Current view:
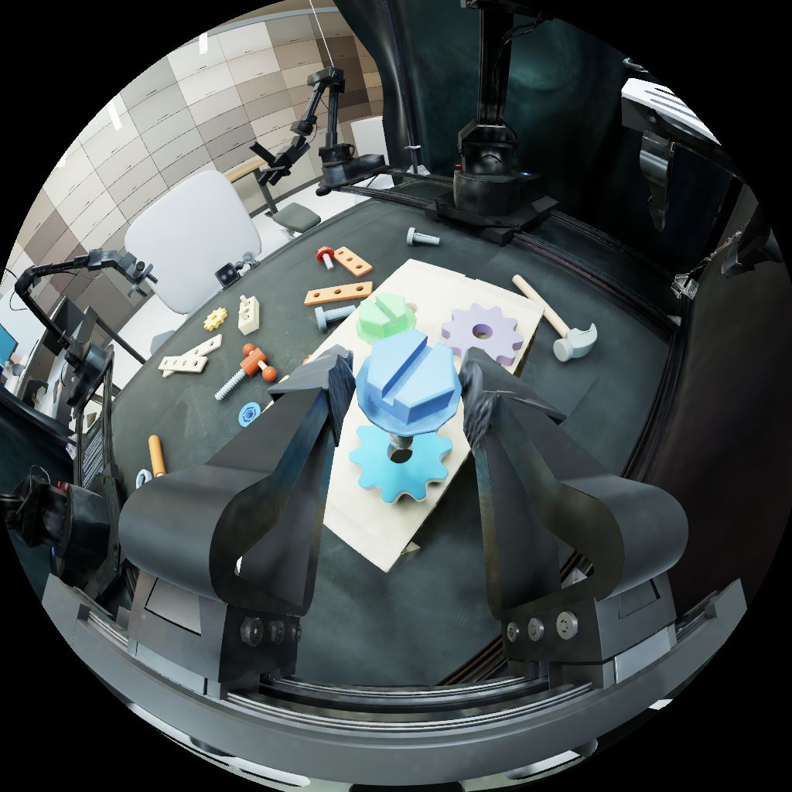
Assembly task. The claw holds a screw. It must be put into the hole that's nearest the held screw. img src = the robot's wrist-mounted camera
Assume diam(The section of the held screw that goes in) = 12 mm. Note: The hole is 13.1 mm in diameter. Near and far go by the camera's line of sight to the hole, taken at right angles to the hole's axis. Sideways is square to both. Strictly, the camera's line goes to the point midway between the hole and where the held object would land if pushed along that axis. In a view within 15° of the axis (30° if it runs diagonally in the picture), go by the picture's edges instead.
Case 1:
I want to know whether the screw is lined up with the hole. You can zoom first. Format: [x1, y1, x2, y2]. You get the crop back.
[340, 380, 440, 480]
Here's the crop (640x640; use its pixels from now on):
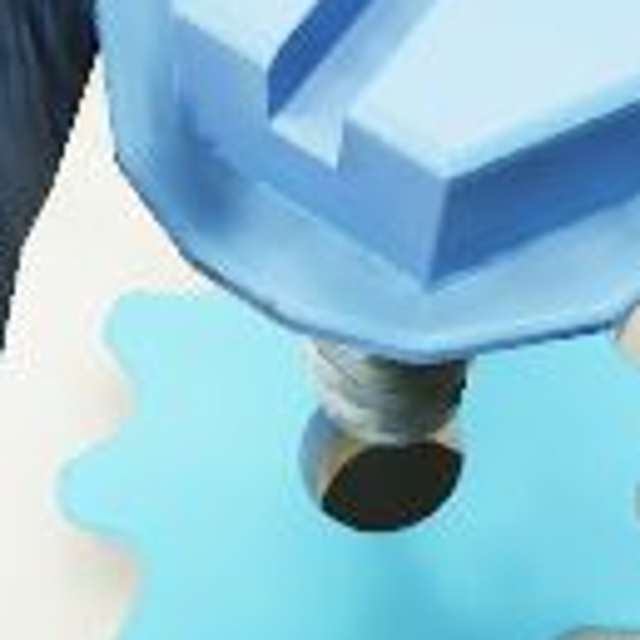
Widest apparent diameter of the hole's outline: 166 px
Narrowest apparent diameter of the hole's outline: 154 px
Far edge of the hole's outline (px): (351, 382)
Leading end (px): (390, 378)
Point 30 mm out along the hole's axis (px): (315, 312)
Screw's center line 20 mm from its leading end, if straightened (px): (346, 269)
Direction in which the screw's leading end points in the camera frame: [-0.05, 0.49, 0.87]
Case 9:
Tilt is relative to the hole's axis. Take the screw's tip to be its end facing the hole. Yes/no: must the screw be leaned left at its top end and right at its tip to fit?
yes
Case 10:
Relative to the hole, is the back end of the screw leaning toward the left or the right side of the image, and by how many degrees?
Toward the right side, 11 degrees
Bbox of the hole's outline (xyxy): [299, 375, 464, 532]
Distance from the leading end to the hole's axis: 3 mm
